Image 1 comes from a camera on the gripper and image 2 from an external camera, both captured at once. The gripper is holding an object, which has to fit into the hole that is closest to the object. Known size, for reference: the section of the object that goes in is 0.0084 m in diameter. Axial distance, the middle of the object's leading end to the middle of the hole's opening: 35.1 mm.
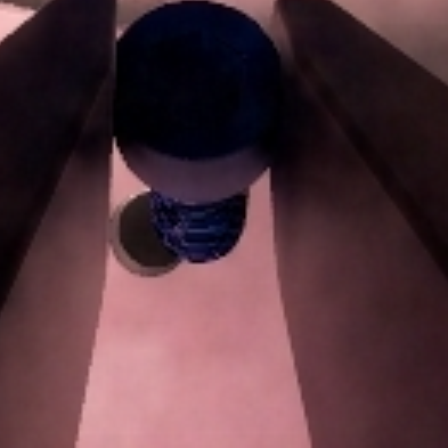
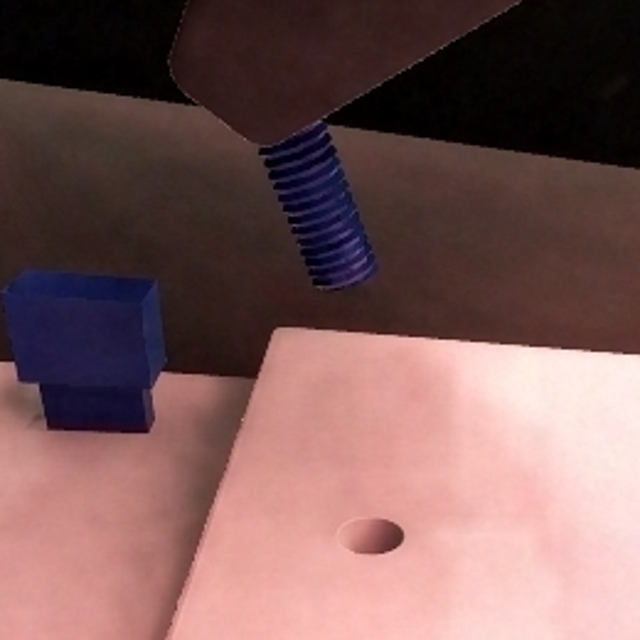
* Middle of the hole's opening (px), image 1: (149, 233)
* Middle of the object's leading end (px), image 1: (198, 217)
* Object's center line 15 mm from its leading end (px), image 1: (197, 147)
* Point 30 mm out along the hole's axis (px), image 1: (134, 246)
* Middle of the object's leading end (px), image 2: (347, 277)
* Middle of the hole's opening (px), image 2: (371, 534)
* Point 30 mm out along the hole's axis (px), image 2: (376, 334)
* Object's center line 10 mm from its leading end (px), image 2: (313, 197)
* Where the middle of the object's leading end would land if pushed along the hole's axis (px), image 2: (345, 513)
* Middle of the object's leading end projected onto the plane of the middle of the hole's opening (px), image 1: (201, 208)
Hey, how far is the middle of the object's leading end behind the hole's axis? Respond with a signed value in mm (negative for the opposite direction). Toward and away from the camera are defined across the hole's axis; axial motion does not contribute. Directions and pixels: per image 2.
5.4
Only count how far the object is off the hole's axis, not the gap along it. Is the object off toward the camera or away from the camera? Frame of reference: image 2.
away from the camera
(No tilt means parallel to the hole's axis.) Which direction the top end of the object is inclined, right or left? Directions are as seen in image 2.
It is inclined to the left.
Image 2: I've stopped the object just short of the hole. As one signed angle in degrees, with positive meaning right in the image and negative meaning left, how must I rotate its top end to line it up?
22°
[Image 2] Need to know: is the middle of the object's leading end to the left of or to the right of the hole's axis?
Left
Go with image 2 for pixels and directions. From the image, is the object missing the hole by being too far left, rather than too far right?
Yes
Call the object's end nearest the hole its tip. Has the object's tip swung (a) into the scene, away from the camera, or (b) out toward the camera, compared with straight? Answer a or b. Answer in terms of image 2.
a
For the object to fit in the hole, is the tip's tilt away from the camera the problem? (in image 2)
Yes
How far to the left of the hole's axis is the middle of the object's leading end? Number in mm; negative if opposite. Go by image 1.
-5.9
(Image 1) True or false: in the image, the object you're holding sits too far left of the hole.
False
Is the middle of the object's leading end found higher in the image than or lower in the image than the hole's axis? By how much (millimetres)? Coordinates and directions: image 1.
Higher, 2.7 mm
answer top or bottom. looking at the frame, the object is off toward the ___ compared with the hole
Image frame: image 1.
top
